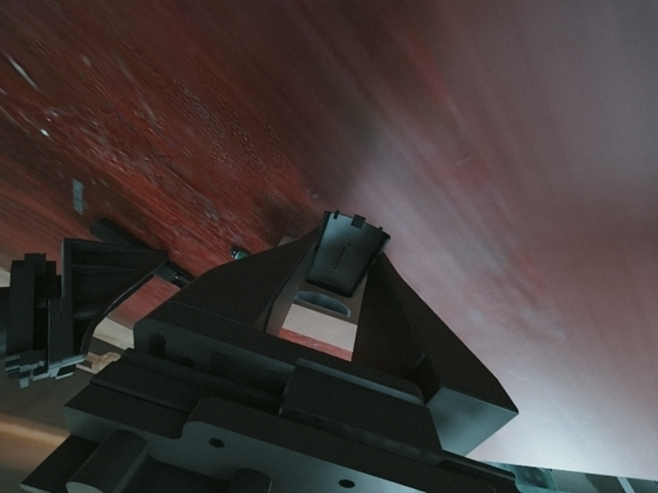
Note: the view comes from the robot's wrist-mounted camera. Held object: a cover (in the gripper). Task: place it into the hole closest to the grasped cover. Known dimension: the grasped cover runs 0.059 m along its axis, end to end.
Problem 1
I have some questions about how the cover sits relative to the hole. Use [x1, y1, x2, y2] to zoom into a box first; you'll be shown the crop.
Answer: [260, 200, 410, 350]
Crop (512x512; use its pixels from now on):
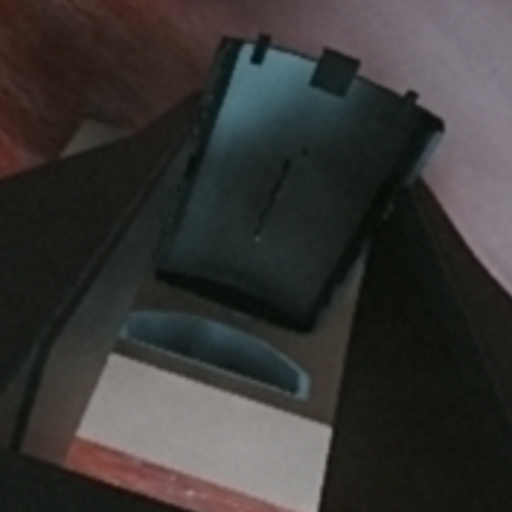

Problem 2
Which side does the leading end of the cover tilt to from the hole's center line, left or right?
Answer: Left

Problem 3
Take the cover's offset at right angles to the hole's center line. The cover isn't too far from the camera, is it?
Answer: Yes, it is.

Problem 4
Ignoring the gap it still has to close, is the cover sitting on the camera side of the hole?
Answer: No

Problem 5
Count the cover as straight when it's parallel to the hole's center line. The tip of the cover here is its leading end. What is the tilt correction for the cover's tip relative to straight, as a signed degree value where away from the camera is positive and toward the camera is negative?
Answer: +2°

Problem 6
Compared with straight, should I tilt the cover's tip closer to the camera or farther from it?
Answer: Farther from the camera.
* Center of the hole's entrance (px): [214, 344]
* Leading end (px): [231, 298]
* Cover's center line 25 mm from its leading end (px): [270, 215]
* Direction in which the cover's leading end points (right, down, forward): [-0.28, 0.73, 0.63]
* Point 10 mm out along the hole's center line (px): [224, 317]
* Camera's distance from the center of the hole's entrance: 15.5 cm
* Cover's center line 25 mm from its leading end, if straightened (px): [262, 216]
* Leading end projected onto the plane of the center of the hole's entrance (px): [217, 337]
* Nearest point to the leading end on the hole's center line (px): [228, 306]
